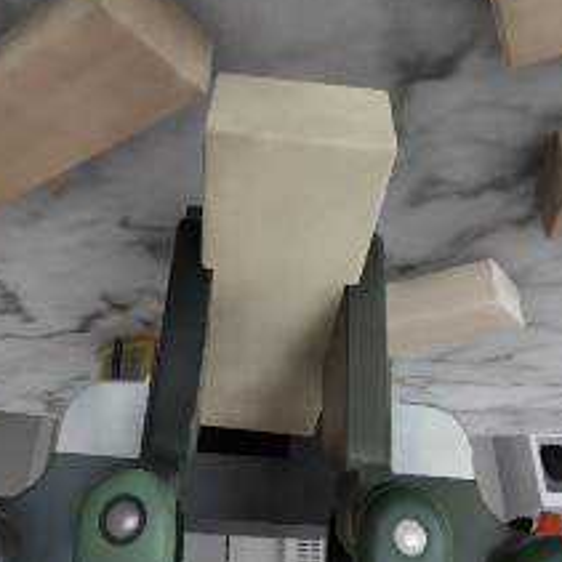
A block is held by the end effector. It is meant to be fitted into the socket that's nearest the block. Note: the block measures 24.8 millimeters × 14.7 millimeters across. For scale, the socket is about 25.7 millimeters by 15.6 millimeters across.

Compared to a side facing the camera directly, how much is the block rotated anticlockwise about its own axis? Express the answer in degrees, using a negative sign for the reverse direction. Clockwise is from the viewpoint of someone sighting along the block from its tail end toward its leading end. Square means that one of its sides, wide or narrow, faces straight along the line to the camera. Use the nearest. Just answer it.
4

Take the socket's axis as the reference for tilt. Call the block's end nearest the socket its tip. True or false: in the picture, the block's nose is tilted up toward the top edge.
False

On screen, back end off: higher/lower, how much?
Higher, 16°

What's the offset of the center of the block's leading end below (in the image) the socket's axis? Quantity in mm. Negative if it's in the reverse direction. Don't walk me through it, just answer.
-2.5

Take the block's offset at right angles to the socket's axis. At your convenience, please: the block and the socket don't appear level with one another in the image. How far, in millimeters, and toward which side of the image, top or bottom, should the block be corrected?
Toward the bottom, 2.5 mm

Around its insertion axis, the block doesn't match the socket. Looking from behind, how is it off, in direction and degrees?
Clockwise by 2°

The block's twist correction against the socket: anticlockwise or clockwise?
The twist correction is anticlockwise.

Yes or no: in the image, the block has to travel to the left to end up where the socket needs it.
Yes
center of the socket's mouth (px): (246, 419)
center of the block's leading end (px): (257, 400)
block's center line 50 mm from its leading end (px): (282, 240)
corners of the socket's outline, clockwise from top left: (193, 381), (302, 388), (302, 458), (186, 452)
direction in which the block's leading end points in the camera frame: [-0.08, 0.74, 0.67]

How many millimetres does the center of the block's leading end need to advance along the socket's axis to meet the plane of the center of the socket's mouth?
Hard to tell when looking along the axis: probably 0 to 8 mm. A look from the side would help.
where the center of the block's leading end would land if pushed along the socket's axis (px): (256, 408)
